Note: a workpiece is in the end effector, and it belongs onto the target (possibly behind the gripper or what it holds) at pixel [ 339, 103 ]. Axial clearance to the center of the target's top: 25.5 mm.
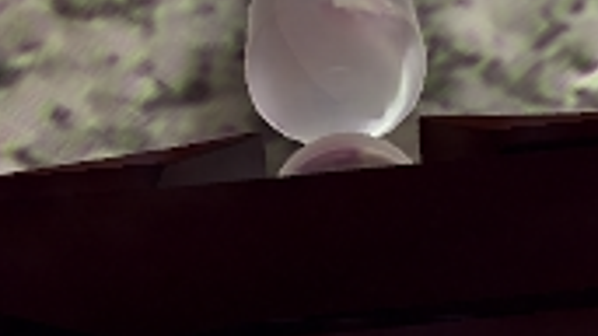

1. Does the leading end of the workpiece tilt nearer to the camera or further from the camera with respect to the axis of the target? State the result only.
Further

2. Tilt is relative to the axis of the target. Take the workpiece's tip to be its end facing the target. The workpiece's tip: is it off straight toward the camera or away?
Away, by 28.9°.

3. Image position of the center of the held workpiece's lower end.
(349, 211)

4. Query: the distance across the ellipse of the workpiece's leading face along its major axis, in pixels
163 px

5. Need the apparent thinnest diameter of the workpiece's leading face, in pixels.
160 px

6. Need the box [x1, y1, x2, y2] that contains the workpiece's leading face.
[268, 130, 430, 293]

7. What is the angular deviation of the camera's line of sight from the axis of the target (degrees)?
37.0°

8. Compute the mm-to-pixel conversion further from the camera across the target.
5.1

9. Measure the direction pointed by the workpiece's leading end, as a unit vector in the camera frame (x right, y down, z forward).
[-0.02, 0.03, 1.00]

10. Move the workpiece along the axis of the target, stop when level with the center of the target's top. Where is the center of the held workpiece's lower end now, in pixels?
(339, 101)
